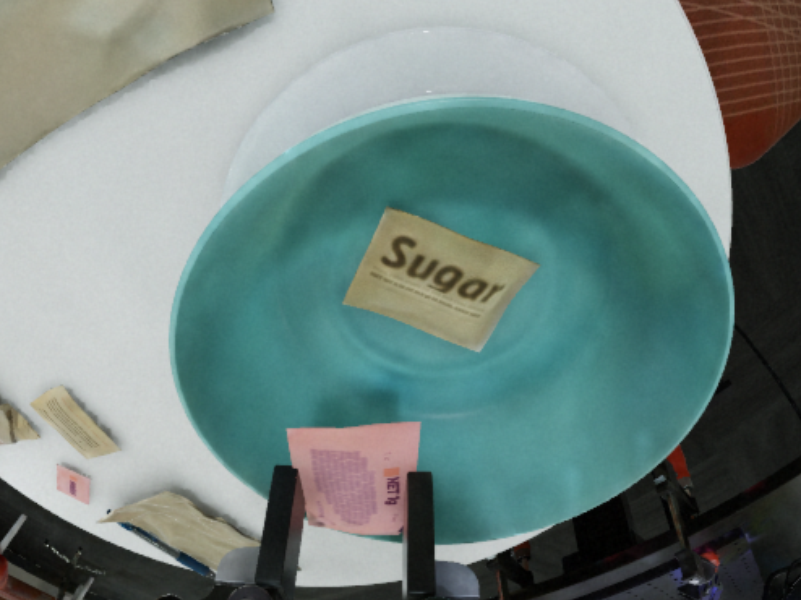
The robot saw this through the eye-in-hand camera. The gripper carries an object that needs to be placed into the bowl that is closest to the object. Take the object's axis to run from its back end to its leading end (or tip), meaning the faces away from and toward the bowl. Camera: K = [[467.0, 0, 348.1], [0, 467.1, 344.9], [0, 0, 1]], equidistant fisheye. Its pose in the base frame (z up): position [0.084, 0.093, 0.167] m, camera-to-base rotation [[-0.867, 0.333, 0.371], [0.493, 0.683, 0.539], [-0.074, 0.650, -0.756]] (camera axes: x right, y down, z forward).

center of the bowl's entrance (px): (464, 415)
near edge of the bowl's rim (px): (476, 107)
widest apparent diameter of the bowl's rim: 556 px
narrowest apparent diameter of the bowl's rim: 427 px
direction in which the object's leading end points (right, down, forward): [0.07, -0.66, 0.75]
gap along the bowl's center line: 9.9 mm
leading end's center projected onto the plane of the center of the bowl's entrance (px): (364, 451)
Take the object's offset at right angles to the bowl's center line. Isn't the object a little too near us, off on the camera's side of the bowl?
No
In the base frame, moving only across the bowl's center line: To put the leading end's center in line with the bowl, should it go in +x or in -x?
-x
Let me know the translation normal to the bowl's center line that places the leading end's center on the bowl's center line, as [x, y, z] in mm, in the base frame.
[-33.7, -2.7, 0.0]
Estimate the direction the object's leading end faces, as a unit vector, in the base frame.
[0.00, -0.01, -1.00]
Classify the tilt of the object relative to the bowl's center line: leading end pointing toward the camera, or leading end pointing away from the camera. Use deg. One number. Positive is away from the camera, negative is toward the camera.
-1
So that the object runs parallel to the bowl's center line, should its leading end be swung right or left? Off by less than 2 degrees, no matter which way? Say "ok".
ok
